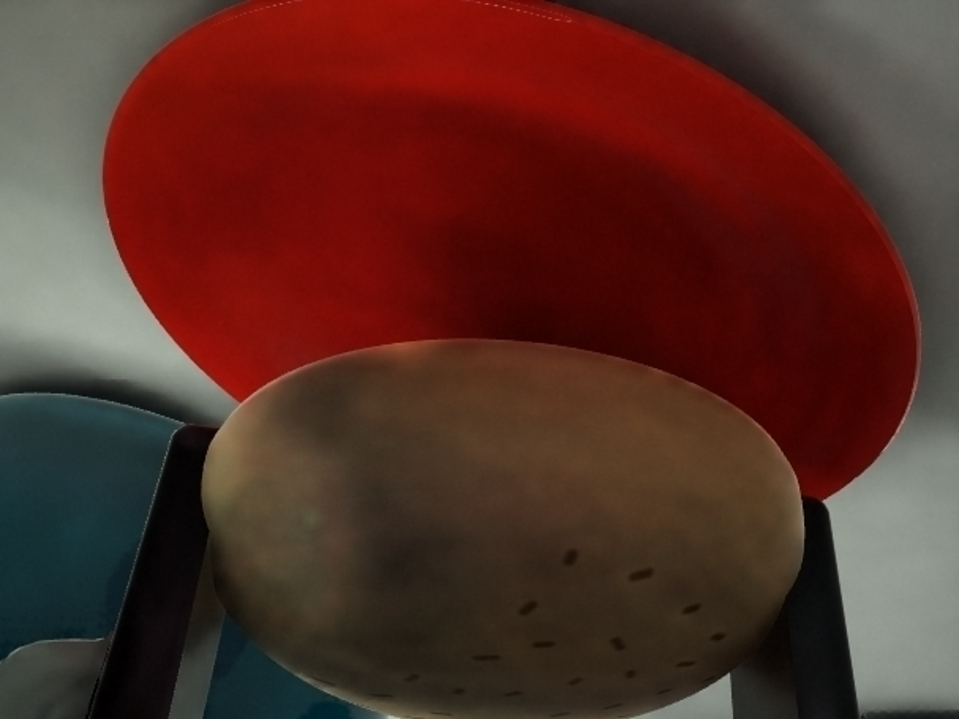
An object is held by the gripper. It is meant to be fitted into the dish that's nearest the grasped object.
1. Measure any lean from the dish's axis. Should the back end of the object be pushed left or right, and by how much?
Left, 12°
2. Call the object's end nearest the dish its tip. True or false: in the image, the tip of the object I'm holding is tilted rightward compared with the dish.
False
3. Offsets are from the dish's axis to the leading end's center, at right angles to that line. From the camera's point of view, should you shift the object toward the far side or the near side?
The near side
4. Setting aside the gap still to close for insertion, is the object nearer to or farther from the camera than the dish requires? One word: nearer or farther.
farther
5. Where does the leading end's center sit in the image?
(501, 491)
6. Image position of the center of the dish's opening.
(477, 324)
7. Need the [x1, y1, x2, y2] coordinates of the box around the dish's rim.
[143, 36, 847, 508]
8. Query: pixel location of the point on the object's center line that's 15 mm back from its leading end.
(495, 611)
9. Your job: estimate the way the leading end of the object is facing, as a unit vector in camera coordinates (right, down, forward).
[0.07, -0.83, 0.55]
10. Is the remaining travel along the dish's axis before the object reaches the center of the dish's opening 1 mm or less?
No
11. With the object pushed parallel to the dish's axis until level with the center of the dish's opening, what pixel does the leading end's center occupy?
(537, 372)
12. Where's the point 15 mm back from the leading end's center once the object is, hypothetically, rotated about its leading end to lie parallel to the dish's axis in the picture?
(467, 606)
